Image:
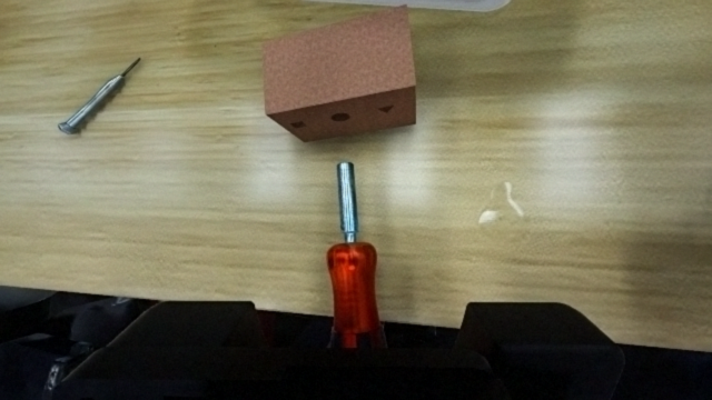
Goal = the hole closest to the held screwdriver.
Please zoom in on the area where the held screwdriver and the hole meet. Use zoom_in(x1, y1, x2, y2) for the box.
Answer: zoom_in(270, 80, 430, 240)
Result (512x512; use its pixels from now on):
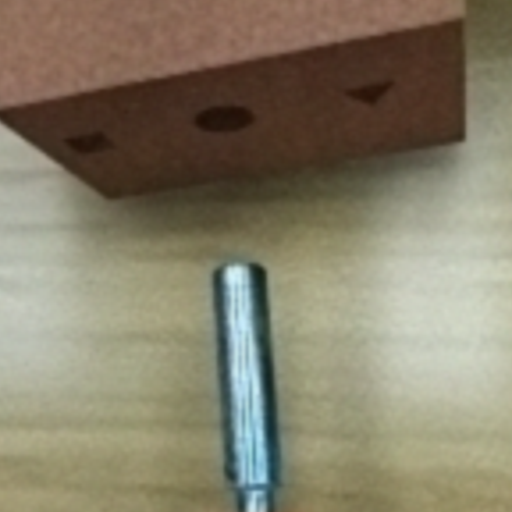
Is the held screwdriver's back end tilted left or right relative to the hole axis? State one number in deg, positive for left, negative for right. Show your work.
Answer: Leading end at (238,271)
30 mm back along its center line: (250,430)
If it were straight, that would be at (251,431)
The difference has a component of 1.2 px left
At about 5.53 px/mm, that's 1.2 / 5.53 = 0.2 mm
Its back end leans asin(0.2 / 30) = 0° that way
=> 0
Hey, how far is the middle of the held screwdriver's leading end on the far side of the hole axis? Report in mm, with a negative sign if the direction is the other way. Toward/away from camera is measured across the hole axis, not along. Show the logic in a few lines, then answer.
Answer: Leading end at (238,271), hole at (224,119)
Gap along the axis ≈ 28.2 mm
Pushed straight in, it lands at (227,126)
Its miss has a component of 6.9 px away from the camera
Scale that way ≈ 2.25 px/mm
Offset = 6.9 / 2.25 = 3.1 mm
=> 3.1
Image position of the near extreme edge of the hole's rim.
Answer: (223,106)
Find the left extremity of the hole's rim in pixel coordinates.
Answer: (193,121)
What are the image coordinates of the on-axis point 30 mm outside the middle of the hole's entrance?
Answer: (237,276)
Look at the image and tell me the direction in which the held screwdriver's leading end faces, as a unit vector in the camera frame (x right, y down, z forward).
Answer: [-0.08, -0.98, 0.19]
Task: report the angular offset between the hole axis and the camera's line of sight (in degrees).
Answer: 66
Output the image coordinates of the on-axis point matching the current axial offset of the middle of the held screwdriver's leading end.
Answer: (236,267)
